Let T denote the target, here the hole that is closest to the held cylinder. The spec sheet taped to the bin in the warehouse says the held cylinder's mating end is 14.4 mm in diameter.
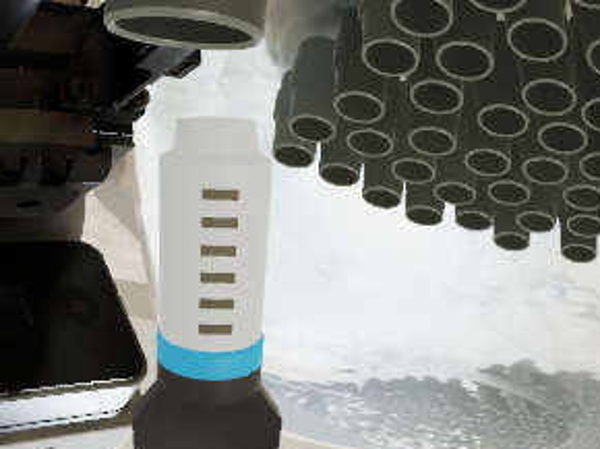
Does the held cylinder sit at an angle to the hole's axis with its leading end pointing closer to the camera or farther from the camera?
closer
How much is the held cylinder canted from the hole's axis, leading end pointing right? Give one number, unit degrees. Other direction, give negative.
-6
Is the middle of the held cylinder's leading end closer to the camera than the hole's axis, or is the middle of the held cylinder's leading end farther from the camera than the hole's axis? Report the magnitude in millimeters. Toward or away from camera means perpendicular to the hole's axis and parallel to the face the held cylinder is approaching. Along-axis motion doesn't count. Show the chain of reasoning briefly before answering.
Leading end at (216, 119), hole at (183, 33)
Gap along the axis ≈ 11.9 mm
Pushed straight in, it lands at (226, 32)
Its miss has a component of 6.0 px closer to the camera
Scale that way ≈ 1.58 px/mm
Offset = 6.0 / 1.58 = 3.8 mm
=> 3.8 mm closer
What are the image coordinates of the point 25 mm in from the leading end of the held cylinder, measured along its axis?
(211, 297)
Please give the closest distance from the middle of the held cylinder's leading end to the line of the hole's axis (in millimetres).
6.6
